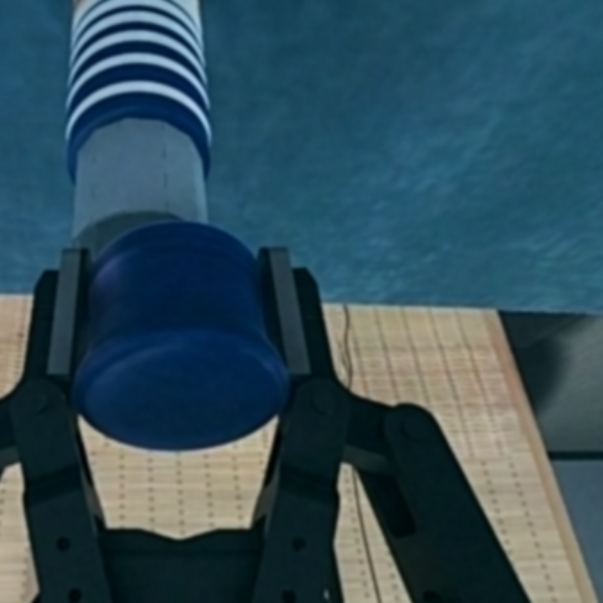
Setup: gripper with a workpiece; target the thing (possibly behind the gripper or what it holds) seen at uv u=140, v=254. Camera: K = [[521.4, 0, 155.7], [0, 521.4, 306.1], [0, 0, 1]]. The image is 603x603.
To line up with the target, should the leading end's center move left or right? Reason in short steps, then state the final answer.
Leading end at [174, 286], target at [140, 254]
Gap along the axis ≈ 13.3 mm
Pushed straight on, it lands at [171, 247]
Its miss has a component of 31.7 px right
Scale that way ≈ 3.44 px/mm
Offset = 31.7 / 3.44 = 9.2 mm
Answer: Left
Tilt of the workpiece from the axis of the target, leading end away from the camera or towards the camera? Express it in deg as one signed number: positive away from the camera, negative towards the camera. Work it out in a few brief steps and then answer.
Leading end at [174, 286]
30 mm back along its center line: [179, 378]
If it were straight, that would be at [179, 389]
The difference has a component of 8.9 px towards the camera
At about 1.53 px/mm, that's 8.9 / 1.53 = 5.8 mm
Its rear end leans asin(5.8 / 30) = 11° that way, so its leading end points away from the camera
Answer: +11
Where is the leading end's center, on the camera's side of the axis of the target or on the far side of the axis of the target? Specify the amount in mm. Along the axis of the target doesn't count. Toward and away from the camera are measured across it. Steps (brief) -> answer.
Leading end at [174, 286], target at [140, 254]
Gap along the axis ≈ 13.3 mm
Pushed straight on, it lands at [171, 247]
Its miss has a component of 6.1 px towards the camera
Scale that way ≈ 2.03 px/mm
Offset = 6.1 / 2.03 = 3.0 mm
Answer: 3.0 mm to the camera's side
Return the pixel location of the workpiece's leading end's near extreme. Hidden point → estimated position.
[174, 220]
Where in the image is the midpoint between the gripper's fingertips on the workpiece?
[174, 277]
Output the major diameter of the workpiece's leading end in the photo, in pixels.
171
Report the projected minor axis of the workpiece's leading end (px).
118
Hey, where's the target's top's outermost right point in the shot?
[209, 252]
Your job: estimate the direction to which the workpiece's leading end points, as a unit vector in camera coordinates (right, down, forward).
[-0.02, -0.75, 0.66]
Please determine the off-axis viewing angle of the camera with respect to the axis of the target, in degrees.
54
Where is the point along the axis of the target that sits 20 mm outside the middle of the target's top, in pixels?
[141, 314]
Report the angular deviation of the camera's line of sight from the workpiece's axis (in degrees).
47
